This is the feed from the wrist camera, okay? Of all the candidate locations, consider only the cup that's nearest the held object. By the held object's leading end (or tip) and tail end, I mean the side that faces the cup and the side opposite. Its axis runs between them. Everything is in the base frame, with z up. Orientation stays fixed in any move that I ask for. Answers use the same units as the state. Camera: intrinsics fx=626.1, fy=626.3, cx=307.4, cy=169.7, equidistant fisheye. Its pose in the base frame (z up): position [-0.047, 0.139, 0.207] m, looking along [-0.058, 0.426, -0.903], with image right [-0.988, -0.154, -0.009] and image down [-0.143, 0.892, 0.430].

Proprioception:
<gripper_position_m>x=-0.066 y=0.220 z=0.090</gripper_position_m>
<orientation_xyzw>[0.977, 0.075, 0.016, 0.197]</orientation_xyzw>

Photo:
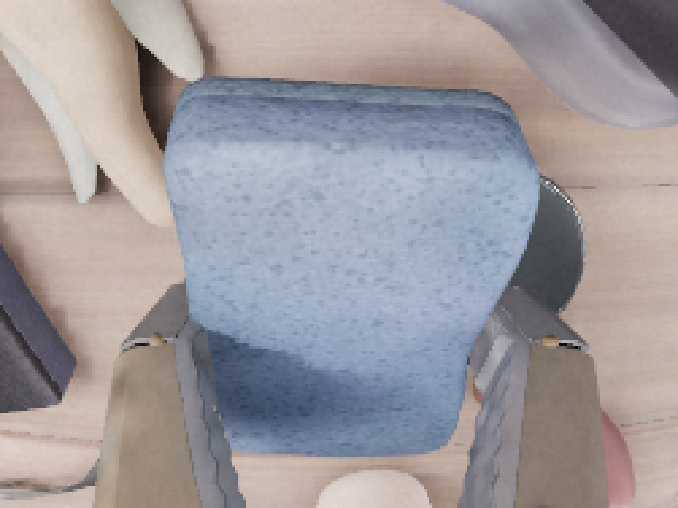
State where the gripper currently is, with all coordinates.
x=-0.066 y=0.220 z=0.090
